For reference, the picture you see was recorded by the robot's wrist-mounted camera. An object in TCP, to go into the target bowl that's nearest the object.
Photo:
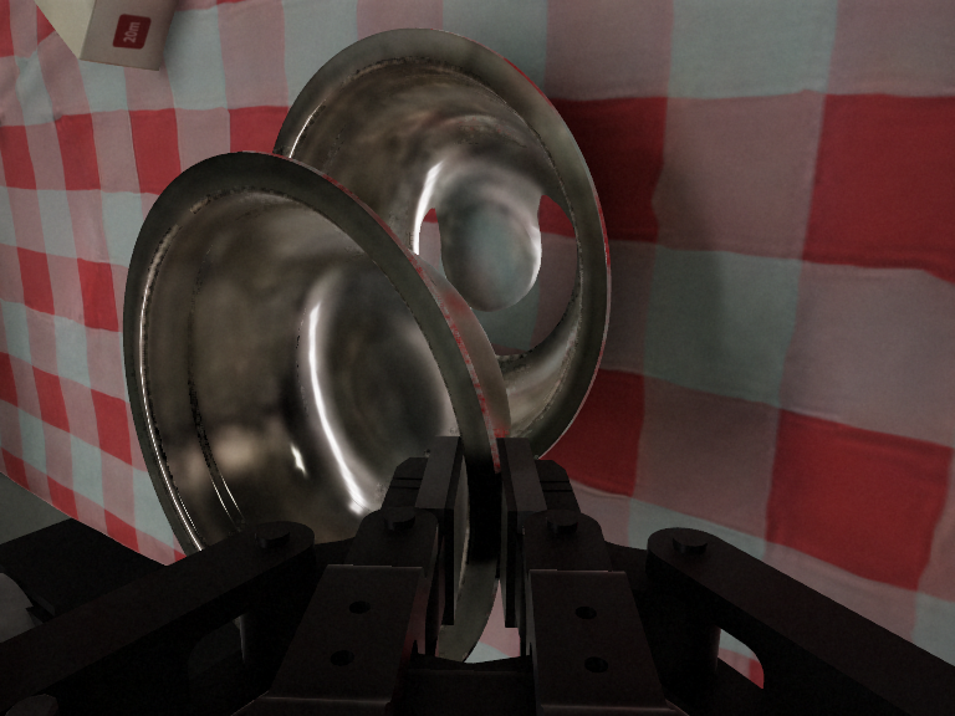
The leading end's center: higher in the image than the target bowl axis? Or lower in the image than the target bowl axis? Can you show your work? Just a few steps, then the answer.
Leading end at (399, 394), target bowl at (405, 271)
Gap along the axis ≈ 14.8 mm
Pushed straight in, it lands at (433, 381)
Its miss has a component of 113.4 px down in the image
Scale that way ≈ 3.38 px/mm
Offset = 113.4 / 3.38 = 33.6 mm
So: lower
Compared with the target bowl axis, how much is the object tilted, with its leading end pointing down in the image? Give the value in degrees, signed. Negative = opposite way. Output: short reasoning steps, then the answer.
Leading end at (399, 394)
30 mm back along its center line: (317, 426)
If it were straight, that would be at (317, 424)
The difference has a component of 1.2 px down in the image
At about 3.95 px/mm, that's 1.2 / 3.95 = 0.3 mm
Its back end leans asin(0.3 / 30) = 1° that way, so its leading end points up in the image
So: -1
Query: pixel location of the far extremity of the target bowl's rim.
(286, 313)
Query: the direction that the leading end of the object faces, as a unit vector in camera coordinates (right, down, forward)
[0.61, -0.23, 0.76]
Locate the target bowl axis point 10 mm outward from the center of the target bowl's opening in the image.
(382, 276)
